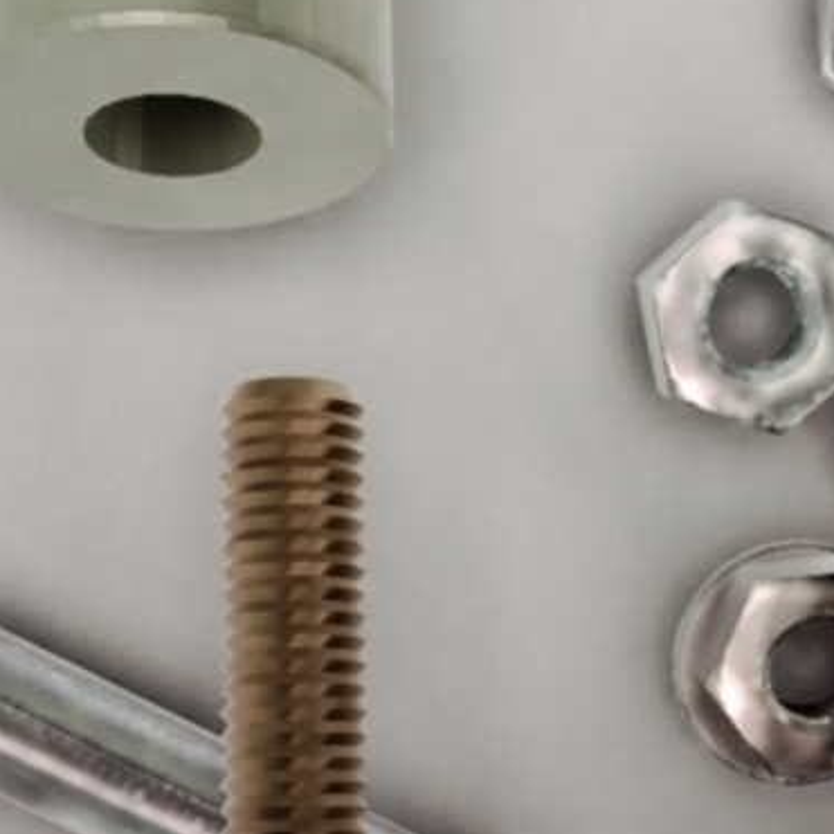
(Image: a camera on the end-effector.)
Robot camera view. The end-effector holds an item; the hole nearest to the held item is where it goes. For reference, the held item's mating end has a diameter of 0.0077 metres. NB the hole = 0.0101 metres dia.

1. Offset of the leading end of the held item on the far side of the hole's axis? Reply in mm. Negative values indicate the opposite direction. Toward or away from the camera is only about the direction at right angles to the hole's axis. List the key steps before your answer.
Leading end at (292, 389), hole at (173, 136)
Gap along the axis ≈ 16.7 mm
Pushed straight in, it lands at (289, 111)
Its miss has a component of 28.3 px closer to the camera
Scale that way ≈ 8.39 px/mm
Offset = 28.3 / 8.39 = 3.4 mm
Answer: -3.4
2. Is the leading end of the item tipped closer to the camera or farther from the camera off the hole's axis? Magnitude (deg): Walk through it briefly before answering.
If it were straight, the item would be seen about 69° from end-on
It's seen about 77° from end-on
Its back end leans 77 - 69 = 8° farther from the camera, so its leading end points closer to the camera
Answer: Closer, 8 degrees
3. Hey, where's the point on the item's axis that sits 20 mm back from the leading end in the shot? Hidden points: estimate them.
(294, 762)
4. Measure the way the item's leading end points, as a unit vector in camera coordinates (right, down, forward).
[-0.03, -0.99, 0.15]
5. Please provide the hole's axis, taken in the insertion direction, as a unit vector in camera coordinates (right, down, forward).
[-0.04, -0.96, 0.29]
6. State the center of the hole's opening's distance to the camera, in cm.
12.7 cm
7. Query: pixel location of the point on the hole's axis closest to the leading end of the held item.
(170, 410)
